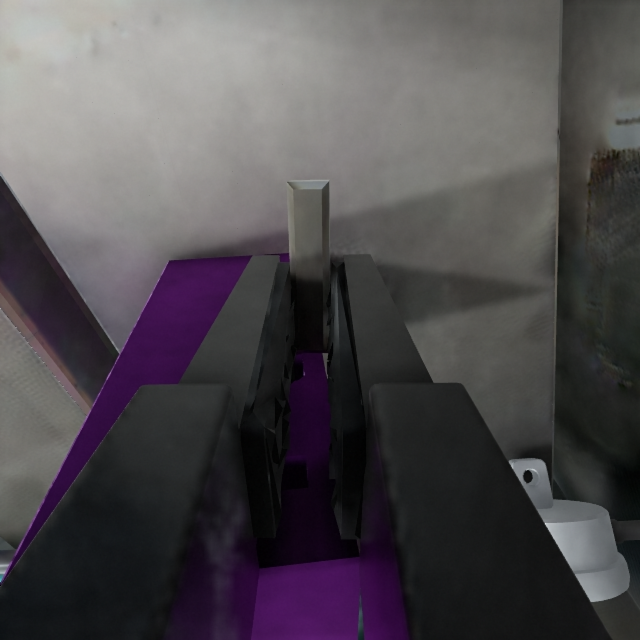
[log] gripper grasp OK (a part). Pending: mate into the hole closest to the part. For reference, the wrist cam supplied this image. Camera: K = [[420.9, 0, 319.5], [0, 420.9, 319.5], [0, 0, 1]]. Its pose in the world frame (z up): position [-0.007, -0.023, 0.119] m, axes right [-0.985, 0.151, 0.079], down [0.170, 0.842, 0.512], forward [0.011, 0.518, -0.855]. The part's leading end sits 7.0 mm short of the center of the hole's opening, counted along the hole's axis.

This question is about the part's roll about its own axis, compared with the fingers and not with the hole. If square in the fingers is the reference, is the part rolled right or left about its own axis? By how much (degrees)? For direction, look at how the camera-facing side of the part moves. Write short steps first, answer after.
Across its leading end, its midline runs from [294, 347] to [330, 348]
Square in the fingers, that would run from [294, 348] to [330, 347]
So it's rolled about 2° left
Answer: Left, 2°
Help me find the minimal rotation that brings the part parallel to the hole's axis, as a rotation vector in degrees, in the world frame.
[-10, 1, 1]
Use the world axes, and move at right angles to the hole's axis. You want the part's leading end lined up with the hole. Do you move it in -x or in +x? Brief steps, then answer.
Move right ≈ -5.4 mm, along [-0.99, 0.13, -0.01]
Move away from the camera ≈ 4.2 mm, along [0.01, 0.00, -1.00]
x: -5.4 × -0.99 + 4.2 × 0.01 = 5.4 mm
Answer: +x
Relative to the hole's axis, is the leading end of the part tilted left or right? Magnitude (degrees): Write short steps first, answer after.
Leading end at [312, 347]
20 mm back along its center line: [309, 227]
If it were straight, that would be at [307, 233]
The difference has a component of 3.5 px right
At about 6.78 px/mm, that's 3.5 / 6.78 = 0.5 mm
Its back end leans asin(0.5 / 20) = 1° that way, so its leading end points left
Answer: Left, 1°
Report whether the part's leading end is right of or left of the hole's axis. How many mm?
Right, 5.4 mm
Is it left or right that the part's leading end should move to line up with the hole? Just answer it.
Left
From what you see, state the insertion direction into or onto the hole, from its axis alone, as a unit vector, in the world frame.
[0.13, 0.99, 0.00]
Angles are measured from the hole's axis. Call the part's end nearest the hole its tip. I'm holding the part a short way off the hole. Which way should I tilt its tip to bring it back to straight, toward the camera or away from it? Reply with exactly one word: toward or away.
away
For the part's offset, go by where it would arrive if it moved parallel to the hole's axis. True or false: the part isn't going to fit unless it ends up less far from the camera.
False
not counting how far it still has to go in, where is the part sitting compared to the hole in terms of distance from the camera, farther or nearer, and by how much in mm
nearer, 4.2 mm
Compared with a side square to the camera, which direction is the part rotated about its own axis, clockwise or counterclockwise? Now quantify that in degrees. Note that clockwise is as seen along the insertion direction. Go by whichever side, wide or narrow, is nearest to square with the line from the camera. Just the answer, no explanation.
Clockwise, 4°
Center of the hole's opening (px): [282, 368]
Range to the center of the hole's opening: 7.8 cm
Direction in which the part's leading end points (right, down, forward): [0.01, 0.93, 0.35]
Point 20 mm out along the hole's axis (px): [273, 268]
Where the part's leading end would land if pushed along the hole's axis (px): [313, 380]
